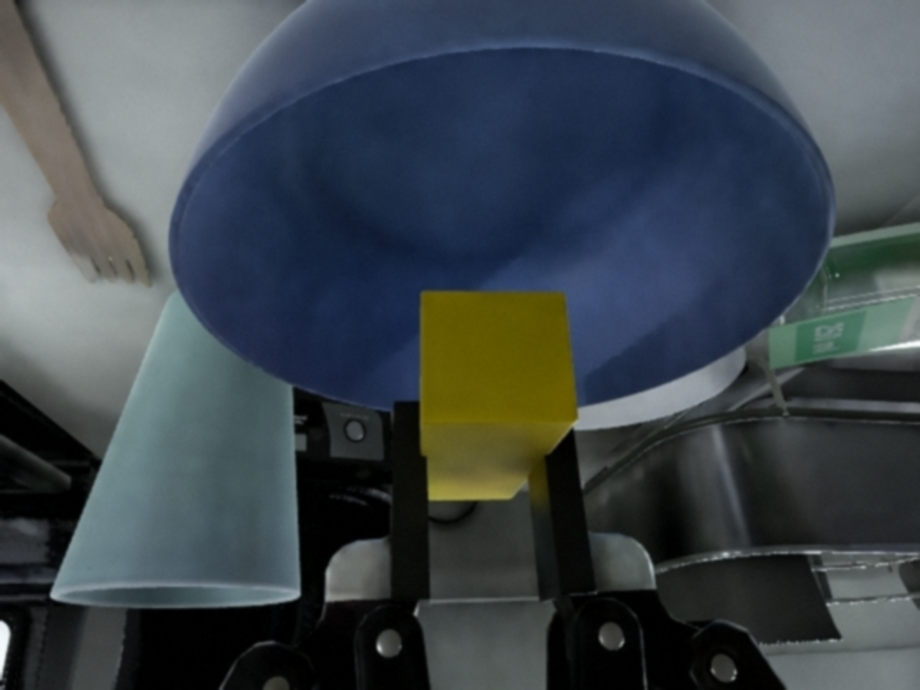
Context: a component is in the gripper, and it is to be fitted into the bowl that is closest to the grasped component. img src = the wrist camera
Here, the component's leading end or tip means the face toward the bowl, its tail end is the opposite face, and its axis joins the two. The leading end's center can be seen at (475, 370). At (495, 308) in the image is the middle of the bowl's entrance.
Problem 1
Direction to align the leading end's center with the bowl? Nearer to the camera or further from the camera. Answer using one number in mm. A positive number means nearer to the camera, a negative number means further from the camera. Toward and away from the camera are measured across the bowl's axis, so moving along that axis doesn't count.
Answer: -16.6
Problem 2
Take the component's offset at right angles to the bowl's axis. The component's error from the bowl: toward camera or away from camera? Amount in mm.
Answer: Toward camera, 16.6 mm.
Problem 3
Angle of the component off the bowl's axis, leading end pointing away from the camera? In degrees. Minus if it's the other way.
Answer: -4
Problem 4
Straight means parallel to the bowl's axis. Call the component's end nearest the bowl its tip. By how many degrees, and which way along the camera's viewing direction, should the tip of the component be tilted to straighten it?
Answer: 4° away from the camera
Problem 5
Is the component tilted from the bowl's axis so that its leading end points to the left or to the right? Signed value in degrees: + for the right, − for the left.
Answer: 1
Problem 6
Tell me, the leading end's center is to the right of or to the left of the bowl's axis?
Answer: Left
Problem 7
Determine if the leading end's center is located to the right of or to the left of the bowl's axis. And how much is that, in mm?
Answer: Left, 6.1 mm
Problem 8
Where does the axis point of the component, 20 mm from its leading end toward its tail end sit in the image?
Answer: (478, 453)
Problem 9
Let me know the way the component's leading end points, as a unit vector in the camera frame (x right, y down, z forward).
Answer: [-0.02, -0.92, 0.39]
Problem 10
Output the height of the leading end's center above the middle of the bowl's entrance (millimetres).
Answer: 26.7 mm
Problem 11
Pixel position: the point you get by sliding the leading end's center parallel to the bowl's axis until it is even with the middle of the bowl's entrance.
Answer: (470, 277)
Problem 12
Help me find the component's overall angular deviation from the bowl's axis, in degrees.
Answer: 4 deg
